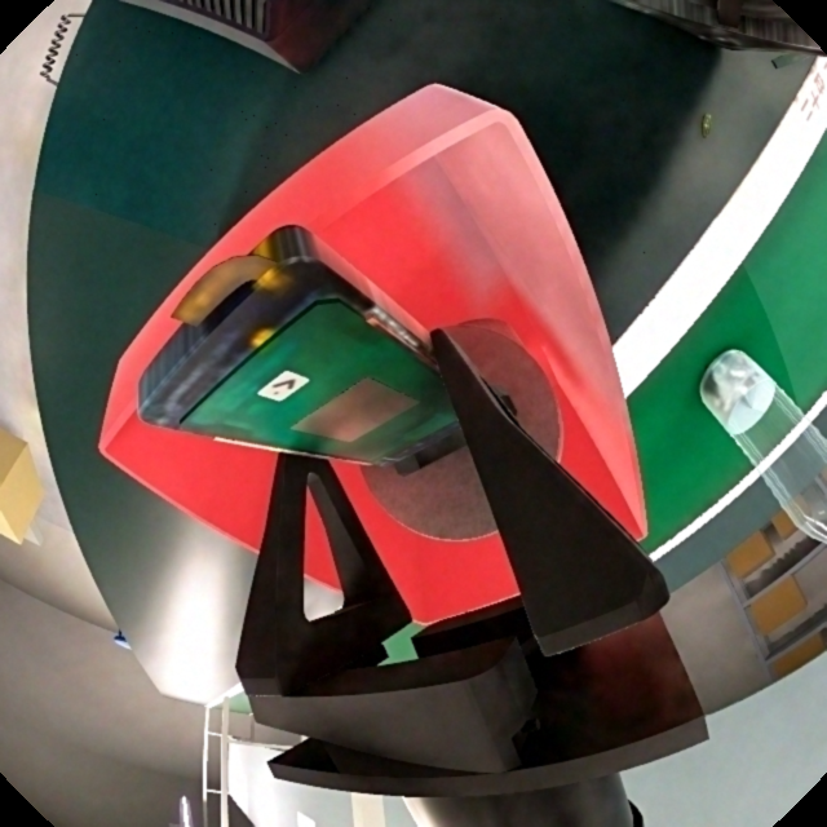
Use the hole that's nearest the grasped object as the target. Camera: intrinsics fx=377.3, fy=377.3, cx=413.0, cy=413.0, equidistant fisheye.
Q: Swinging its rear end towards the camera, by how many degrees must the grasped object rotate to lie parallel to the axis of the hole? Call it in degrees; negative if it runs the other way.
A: 4
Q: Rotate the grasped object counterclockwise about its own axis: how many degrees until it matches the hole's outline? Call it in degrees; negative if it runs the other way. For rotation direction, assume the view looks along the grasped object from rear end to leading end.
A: 1
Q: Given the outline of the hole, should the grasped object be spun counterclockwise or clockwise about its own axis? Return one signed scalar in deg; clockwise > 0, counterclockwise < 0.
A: -1
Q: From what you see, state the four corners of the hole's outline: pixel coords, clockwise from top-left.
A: [385, 444], [500, 379], [519, 416], [400, 479]
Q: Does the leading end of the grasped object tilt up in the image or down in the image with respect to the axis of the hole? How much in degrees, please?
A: Down, 4°
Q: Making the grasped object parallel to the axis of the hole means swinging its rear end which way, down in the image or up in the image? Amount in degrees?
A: Down, 4°
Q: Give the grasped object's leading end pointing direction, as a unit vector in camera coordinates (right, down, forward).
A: [0.45, 0.19, 0.87]
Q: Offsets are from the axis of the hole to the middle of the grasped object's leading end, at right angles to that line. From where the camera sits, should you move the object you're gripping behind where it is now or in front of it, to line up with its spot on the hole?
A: In front
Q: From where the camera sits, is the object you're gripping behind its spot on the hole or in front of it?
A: Behind
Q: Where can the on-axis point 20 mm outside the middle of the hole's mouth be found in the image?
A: [431, 428]
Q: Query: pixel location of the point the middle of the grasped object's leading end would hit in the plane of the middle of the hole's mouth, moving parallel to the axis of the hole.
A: [441, 429]
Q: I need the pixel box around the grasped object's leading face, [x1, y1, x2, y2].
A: [385, 390, 496, 465]
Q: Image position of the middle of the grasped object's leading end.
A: [436, 428]
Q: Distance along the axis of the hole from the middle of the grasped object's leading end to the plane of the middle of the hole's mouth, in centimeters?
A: 0.60 cm
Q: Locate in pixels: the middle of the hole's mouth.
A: [448, 431]
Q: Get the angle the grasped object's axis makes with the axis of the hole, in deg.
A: 6°
